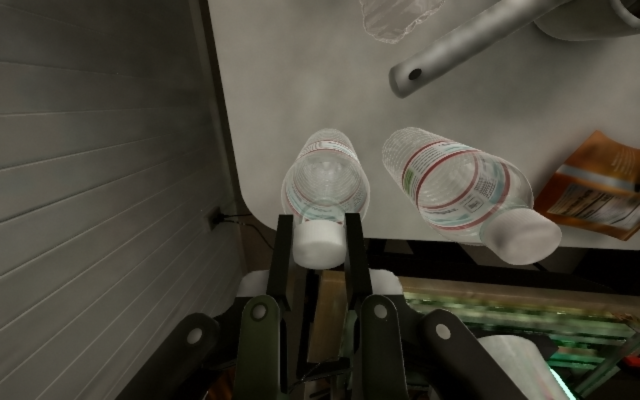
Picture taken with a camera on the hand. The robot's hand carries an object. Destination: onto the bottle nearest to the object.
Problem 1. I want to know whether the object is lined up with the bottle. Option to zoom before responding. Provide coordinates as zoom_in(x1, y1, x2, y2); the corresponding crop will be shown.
zoom_in(270, 170, 370, 270)
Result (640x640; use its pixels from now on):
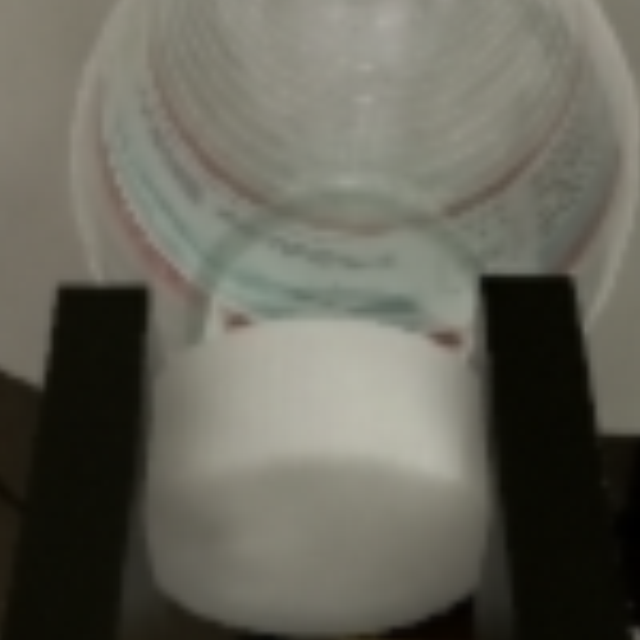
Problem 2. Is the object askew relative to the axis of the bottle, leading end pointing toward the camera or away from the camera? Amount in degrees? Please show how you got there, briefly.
If it were straight, the object would be seen about 36° from end-on
It's seen about 56° from end-on
Its tail end leans 56 - 36 = 20° away from the camera, so its leading end points toward the camera
=> 20 deg toward
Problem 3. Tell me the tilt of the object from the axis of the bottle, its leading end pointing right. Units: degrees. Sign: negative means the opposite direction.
-5
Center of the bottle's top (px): (343, 340)
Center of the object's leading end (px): (317, 427)
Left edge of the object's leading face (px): (140, 423)
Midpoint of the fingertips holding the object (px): (317, 362)
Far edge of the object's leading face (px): (305, 519)
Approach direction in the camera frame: [0.06, -0.44, 0.90]
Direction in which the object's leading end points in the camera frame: [0.00, -0.72, 0.70]
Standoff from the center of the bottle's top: 12.9 mm
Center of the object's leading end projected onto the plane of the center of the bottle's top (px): (326, 339)
